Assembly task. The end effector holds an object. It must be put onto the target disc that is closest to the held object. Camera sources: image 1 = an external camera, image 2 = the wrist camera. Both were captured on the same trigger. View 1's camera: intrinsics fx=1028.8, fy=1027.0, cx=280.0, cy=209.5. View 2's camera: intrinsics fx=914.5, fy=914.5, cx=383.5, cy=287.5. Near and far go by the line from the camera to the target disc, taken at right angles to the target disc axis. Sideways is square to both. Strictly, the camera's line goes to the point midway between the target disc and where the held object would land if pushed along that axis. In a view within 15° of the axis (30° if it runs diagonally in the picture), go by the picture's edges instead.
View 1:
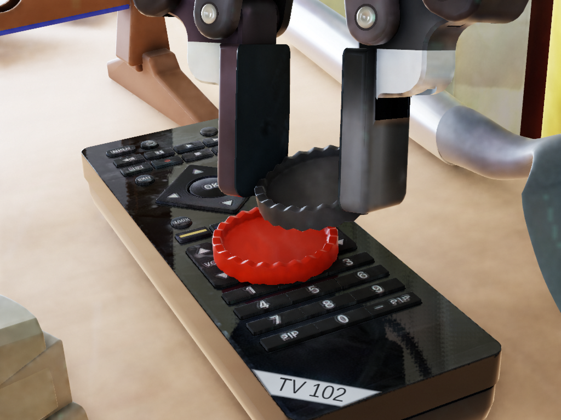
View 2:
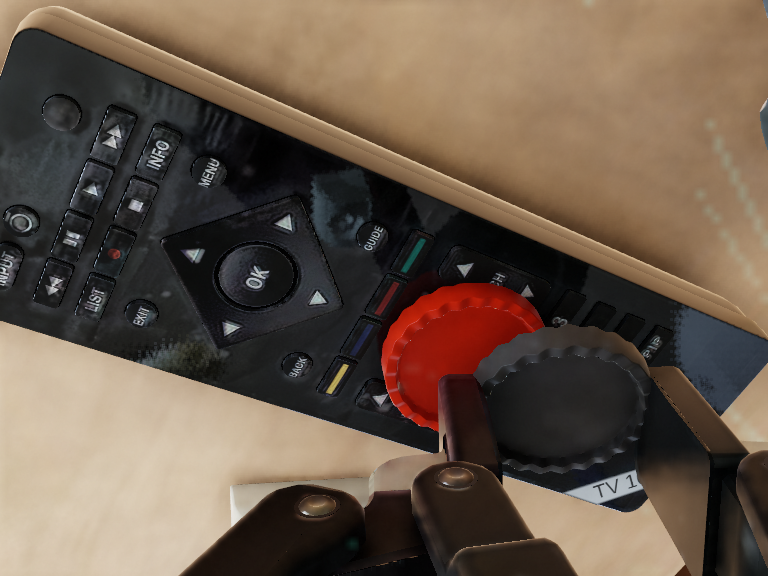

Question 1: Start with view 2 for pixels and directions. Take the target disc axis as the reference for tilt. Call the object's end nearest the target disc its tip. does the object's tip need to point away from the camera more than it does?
yes

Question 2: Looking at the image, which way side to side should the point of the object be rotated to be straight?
Left

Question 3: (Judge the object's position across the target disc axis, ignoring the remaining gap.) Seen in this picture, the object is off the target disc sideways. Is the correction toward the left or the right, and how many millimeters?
Toward the left, 14 mm
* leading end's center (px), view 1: [323, 197]
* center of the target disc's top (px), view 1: [274, 233]
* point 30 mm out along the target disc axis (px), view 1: [269, 128]
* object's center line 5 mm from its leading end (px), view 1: [319, 180]
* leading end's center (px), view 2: [556, 389]
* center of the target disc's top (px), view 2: [470, 369]
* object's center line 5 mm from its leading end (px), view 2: [560, 410]
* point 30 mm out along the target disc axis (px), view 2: [509, 481]
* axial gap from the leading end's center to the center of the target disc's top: 12 mm
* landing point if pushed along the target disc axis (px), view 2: [537, 348]
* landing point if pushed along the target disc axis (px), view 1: [324, 240]

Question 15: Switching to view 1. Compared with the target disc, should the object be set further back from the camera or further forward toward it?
Further back

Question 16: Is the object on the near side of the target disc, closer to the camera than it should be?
Yes
